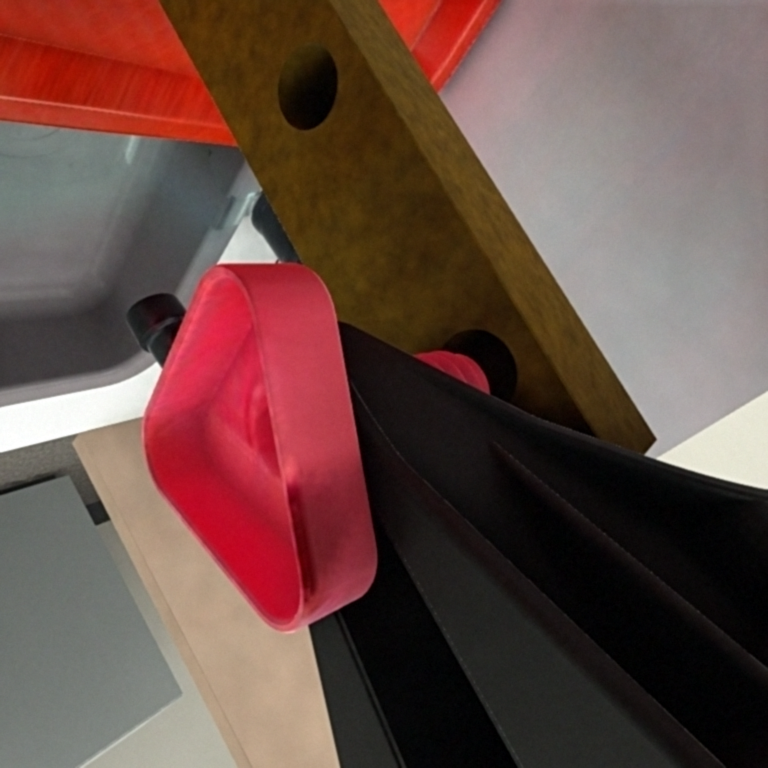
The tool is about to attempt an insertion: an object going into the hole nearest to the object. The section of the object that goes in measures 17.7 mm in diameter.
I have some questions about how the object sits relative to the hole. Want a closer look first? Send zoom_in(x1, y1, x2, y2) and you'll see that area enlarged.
zoom_in(140, 150, 580, 590)
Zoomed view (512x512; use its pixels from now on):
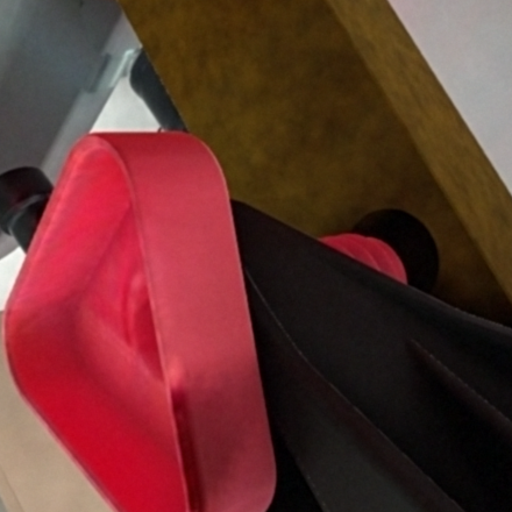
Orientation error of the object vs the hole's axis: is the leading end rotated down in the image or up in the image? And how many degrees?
Down, 4 deg
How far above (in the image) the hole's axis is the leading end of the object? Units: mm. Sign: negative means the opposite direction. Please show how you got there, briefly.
Leading end at [375, 280], hole at [389, 260]
Gap along the axis ≈ 3.3 mm
Pushed straight in, it lands at [383, 276]
Its miss has a component of 13.7 px down in the image
Scale that way ≈ 5.57 px/mm
Offset = 13.7 / 5.57 = 2.5 mm
=> -2.5
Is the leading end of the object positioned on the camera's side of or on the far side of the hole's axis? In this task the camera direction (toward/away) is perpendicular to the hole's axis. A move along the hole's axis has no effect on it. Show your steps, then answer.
Leading end at [375, 280], hole at [389, 260]
Gap along the axis ≈ 3.3 mm
Pushed straight in, it lands at [383, 276]
Its miss has a component of 11.4 px away from the camera
Scale that way ≈ 4.93 px/mm
Offset = 11.4 / 4.93 = 2.3 mm
=> Far side
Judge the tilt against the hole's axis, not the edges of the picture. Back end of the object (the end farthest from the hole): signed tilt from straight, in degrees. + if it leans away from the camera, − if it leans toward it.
10°
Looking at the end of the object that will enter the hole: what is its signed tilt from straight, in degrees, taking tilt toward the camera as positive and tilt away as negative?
10°
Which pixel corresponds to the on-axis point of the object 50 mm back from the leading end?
[126, 340]
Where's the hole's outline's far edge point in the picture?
[348, 275]
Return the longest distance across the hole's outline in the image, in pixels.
103 px
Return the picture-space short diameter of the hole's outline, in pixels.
92 px
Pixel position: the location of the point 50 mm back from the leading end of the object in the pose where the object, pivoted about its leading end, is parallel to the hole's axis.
[174, 354]
